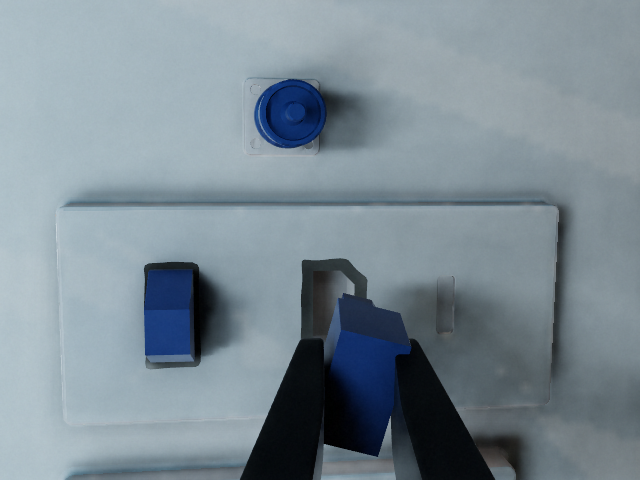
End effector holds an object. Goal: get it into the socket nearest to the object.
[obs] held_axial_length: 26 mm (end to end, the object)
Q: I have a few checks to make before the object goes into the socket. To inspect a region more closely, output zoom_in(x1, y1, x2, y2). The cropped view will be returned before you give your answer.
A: zoom_in(230, 210, 430, 410)
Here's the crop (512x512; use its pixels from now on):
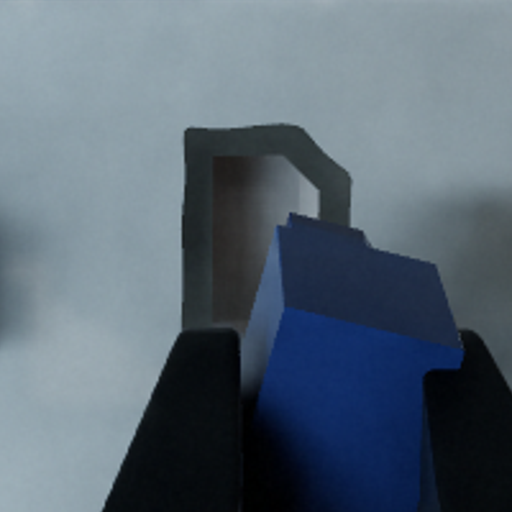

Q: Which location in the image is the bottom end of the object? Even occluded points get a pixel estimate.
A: (311, 320)

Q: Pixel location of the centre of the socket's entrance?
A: (266, 253)

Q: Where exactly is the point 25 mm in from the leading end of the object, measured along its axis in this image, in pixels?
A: (325, 464)

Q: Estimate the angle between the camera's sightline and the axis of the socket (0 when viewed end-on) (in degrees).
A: 16°

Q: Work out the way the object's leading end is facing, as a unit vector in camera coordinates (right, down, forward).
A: [0.00, -0.26, 0.97]

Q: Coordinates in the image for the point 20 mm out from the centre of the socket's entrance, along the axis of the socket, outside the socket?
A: (304, 307)

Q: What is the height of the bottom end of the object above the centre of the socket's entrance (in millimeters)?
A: 24 mm

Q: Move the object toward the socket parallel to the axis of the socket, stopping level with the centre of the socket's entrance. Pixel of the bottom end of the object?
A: (264, 253)

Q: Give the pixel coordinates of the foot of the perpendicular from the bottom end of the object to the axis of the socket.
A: (313, 320)

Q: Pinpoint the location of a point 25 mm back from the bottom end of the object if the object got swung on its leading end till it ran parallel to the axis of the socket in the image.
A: (378, 416)

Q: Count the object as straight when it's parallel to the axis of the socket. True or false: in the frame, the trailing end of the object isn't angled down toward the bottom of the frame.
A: False

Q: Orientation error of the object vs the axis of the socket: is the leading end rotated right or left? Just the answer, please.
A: right

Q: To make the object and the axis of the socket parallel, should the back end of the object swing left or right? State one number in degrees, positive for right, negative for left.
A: 8

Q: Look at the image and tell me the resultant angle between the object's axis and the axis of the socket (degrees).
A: 11°
